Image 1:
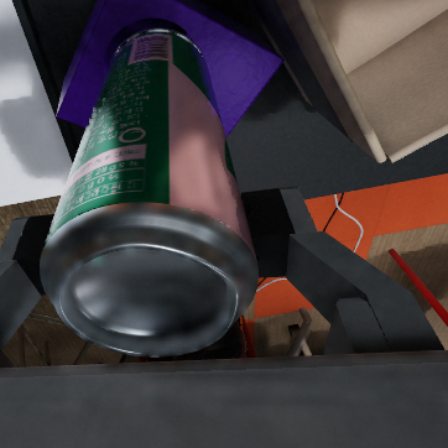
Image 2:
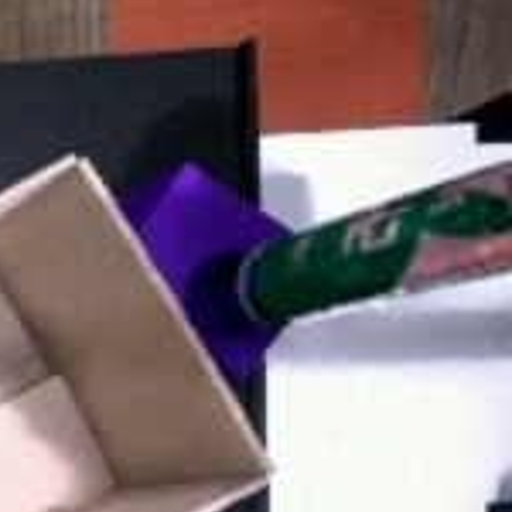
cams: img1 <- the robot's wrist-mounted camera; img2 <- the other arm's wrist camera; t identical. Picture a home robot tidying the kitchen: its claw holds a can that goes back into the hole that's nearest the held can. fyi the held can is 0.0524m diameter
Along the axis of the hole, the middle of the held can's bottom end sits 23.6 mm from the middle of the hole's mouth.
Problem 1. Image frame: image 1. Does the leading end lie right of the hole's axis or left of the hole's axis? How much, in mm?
right, 2.0 mm

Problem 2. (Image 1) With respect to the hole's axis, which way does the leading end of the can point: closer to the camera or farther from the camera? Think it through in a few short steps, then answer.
If it were straight, the can would be seen about 25° from end-on
It's seen about 22° from end-on
Its rear end leans 25 - 22 = 3° closer to the camera, so its leading end points farther from the camera
Answer: farther

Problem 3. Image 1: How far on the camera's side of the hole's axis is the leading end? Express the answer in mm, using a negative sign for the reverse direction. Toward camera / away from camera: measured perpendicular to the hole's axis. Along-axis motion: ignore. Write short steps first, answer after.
Image 1: leading end at (157, 77), hole at (151, 67)
Image 2: leading end at (274, 284), hole at (230, 295)
Let g be the gap along the axis, d the offset away from image 1's camera, and s the offset to the right in image 1
s ≈ 2.0 mm
In image 1 it looks 6.2 mm out along the axis: 0.39 g + 0.92 d - 0.01 s = 6.2
In image 2 it looks 16.2 mm out along the axis: 0.76 g + 0.13 d - 0.64 s = 16.2
Solving: g = 23.6 mm, d = -3.2 mm
Answer: 3.2
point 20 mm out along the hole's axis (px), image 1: (154, 81)
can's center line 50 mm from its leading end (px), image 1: (155, 125)
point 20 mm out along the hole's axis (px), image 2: (269, 281)
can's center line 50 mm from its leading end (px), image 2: (403, 247)
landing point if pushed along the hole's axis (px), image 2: (228, 300)
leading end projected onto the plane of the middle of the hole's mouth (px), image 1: (152, 61)
